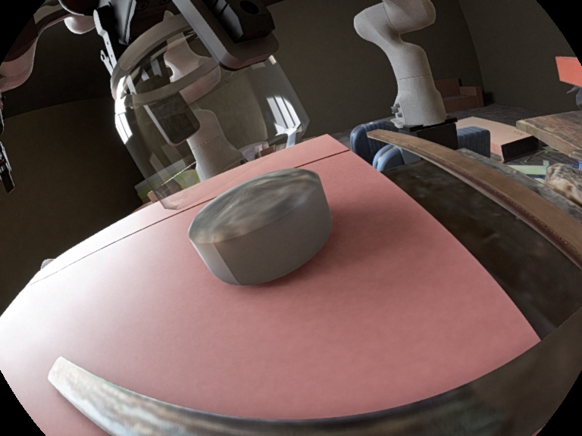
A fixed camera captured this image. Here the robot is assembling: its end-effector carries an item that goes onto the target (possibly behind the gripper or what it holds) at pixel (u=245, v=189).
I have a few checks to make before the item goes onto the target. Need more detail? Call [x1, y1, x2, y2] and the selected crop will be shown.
[70, 40, 340, 310]
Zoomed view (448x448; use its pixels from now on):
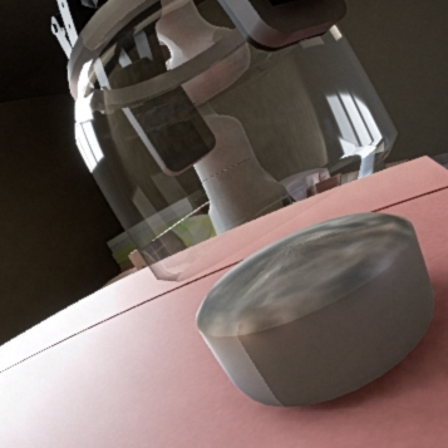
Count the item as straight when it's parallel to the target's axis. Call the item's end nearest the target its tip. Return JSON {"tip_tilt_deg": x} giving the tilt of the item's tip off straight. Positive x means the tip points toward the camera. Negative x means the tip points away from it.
{"tip_tilt_deg": 4}
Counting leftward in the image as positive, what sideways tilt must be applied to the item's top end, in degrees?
-7°
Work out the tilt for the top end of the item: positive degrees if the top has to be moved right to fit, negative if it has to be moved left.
+7°
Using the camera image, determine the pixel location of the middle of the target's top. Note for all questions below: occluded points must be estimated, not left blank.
[291, 247]
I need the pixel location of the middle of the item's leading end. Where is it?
[279, 209]
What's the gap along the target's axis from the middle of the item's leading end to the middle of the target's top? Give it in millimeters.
11.9 mm
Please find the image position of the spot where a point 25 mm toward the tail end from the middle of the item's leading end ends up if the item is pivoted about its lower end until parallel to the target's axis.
[244, 127]
